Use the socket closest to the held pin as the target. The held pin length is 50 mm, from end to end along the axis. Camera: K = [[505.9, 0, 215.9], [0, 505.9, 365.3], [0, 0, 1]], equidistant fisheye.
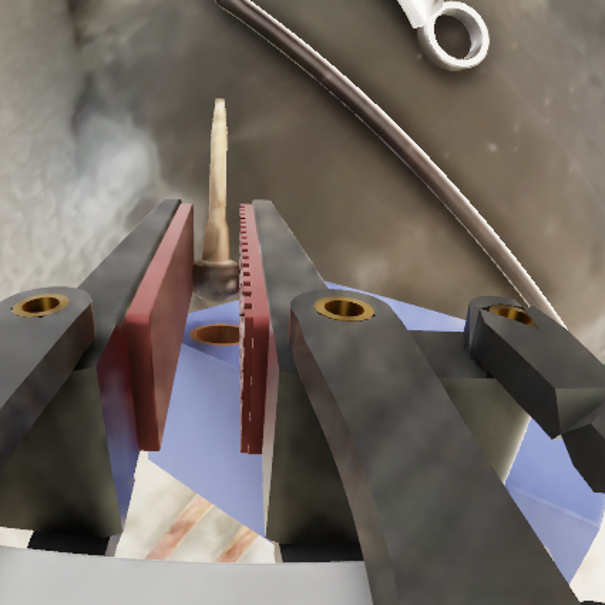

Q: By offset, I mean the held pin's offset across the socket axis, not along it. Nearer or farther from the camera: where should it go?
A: nearer
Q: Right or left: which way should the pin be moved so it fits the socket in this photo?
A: right
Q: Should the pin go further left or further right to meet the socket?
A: right
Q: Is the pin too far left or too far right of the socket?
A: left
